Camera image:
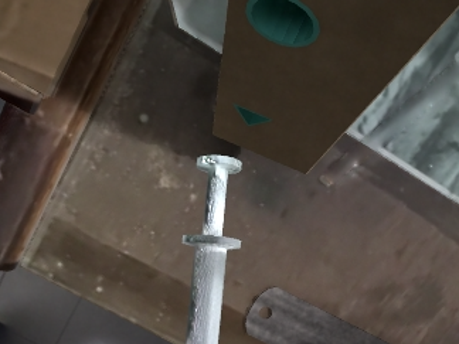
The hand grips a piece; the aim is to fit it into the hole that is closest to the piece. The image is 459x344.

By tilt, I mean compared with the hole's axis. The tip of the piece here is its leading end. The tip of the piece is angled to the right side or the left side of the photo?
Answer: It is angled to the left side.
